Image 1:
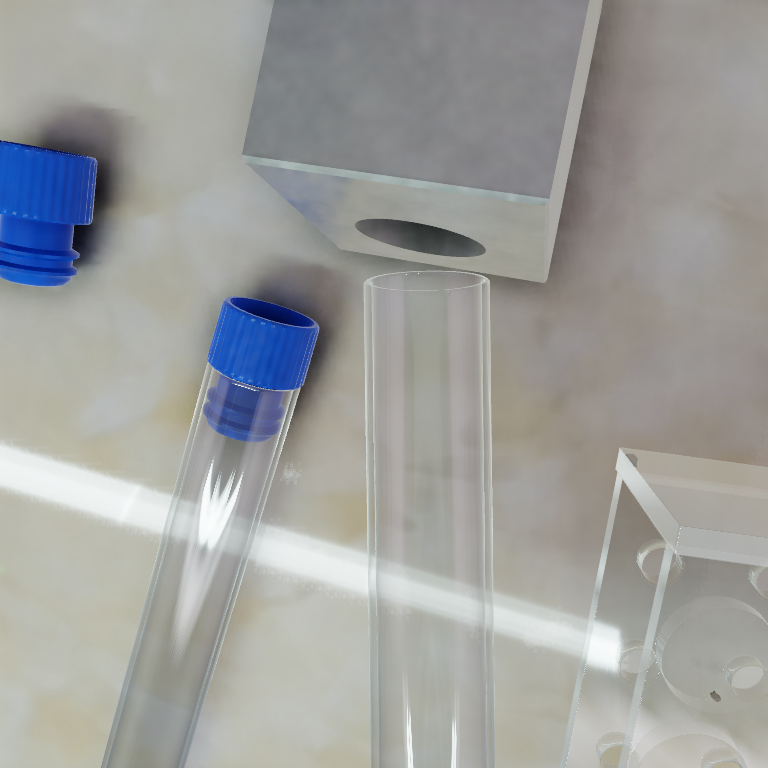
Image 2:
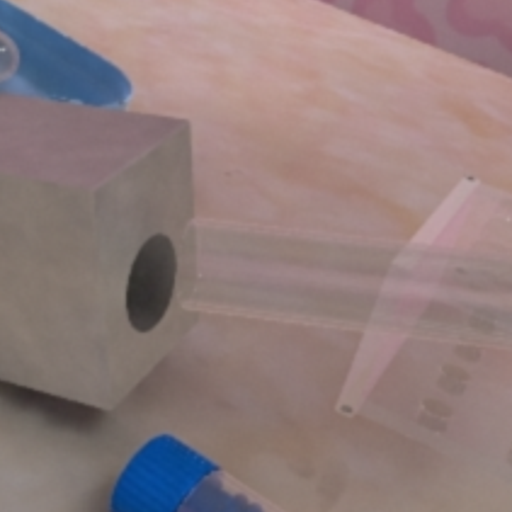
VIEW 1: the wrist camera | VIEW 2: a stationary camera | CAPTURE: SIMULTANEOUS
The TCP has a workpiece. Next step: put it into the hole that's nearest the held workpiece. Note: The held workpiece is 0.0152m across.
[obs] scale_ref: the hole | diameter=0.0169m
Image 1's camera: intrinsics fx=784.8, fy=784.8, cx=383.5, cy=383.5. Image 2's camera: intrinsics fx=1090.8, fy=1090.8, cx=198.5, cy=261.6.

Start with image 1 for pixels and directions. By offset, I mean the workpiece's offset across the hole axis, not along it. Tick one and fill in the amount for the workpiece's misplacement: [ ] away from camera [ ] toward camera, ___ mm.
Toward camera, 4.2 mm

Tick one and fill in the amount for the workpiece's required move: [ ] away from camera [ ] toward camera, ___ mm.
Away from camera, 4.2 mm

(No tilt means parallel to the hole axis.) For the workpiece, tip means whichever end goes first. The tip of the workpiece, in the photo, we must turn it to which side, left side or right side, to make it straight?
right

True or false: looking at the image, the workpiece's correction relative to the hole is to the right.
False
